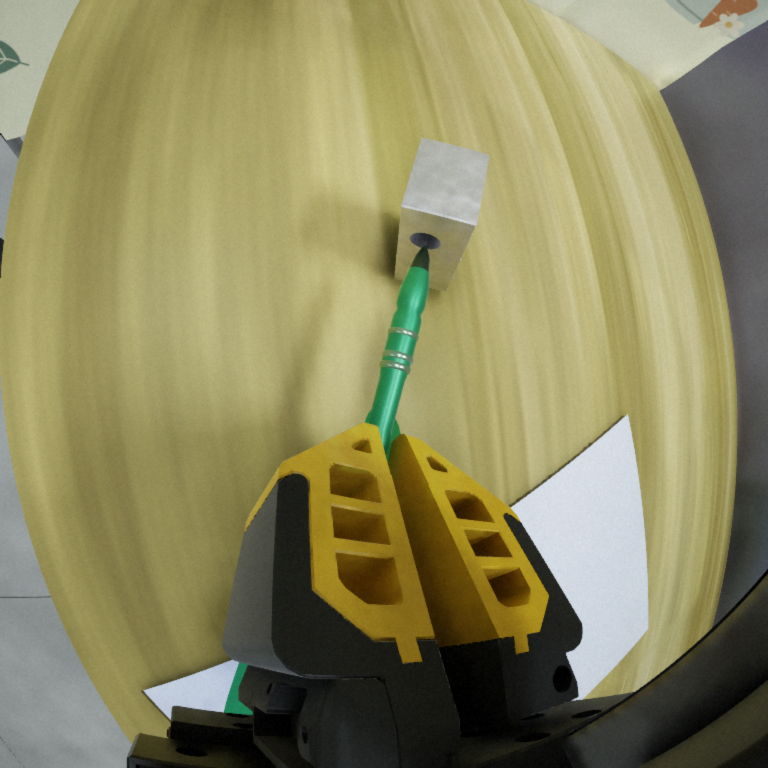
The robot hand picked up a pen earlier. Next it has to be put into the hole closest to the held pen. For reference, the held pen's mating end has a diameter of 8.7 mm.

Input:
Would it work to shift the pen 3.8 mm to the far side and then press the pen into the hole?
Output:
Yes. It's already straight, so go ahead.
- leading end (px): [424, 247]
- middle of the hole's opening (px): [425, 241]
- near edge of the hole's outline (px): [427, 233]
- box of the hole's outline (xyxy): [409, 232, 440, 249]
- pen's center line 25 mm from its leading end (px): [407, 319]
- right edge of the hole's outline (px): [440, 245]
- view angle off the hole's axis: 61 degrees
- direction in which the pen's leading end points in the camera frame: [0.24, -0.96, 0.14]
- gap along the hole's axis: 4.3 mm
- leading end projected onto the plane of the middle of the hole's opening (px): [427, 236]
